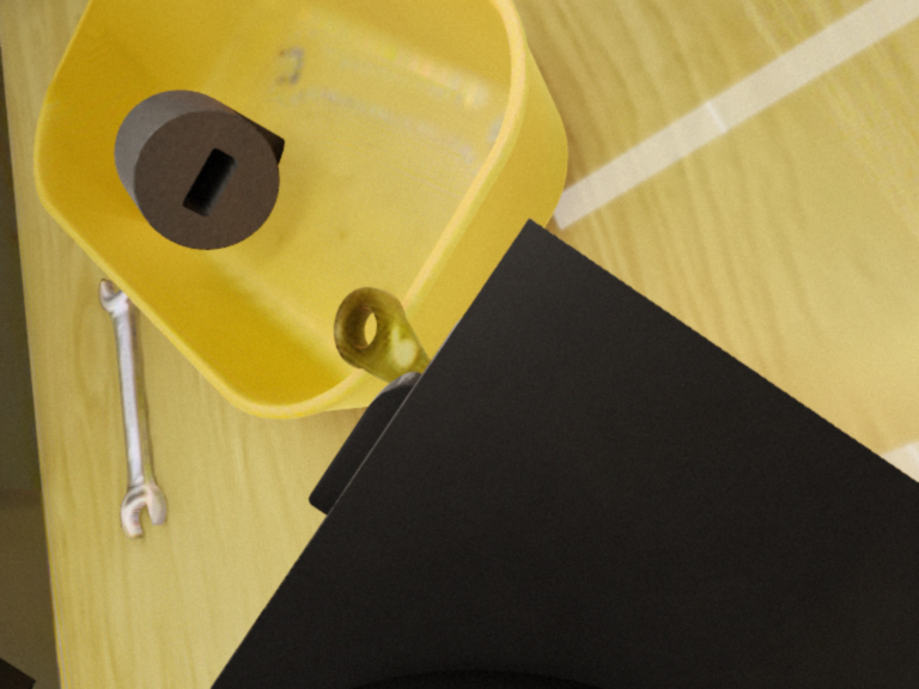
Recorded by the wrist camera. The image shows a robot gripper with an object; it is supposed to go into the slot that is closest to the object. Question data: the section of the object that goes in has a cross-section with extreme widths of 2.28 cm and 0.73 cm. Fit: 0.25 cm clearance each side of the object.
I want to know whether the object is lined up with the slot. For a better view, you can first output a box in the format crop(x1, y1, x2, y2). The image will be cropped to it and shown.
crop(150, 40, 470, 360)
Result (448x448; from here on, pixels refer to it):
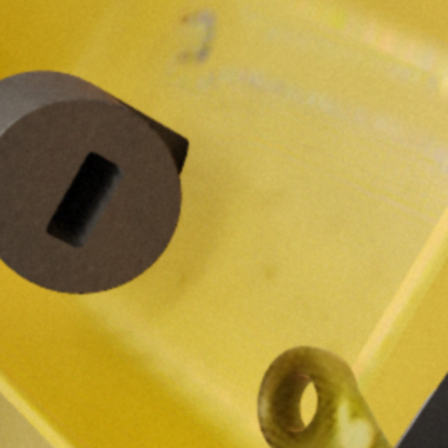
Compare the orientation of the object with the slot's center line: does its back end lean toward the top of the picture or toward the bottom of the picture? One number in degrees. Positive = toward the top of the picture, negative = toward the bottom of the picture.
-10
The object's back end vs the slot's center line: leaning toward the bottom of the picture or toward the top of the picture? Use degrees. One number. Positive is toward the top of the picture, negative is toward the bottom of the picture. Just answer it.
-10
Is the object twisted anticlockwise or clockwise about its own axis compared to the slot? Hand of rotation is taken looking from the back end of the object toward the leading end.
Anticlockwise
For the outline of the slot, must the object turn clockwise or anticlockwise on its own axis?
Clockwise
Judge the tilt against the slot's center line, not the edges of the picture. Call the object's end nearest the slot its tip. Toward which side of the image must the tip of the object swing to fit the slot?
Right
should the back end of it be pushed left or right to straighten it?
left
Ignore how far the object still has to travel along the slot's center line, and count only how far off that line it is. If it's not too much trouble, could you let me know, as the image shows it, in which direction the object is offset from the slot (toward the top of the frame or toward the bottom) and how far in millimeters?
Toward the top of the frame, 1.5 mm
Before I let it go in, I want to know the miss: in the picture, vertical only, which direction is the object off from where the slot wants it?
Up
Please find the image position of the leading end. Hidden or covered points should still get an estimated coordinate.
(276, 373)
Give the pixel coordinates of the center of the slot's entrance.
(85, 201)
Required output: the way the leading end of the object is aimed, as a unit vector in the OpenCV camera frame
[-0.64, -0.57, 0.52]
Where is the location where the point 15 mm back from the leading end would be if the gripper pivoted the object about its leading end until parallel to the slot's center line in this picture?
(309, 406)
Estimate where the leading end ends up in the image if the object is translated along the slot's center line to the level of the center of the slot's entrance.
(95, 194)
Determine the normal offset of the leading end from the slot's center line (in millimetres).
3.4
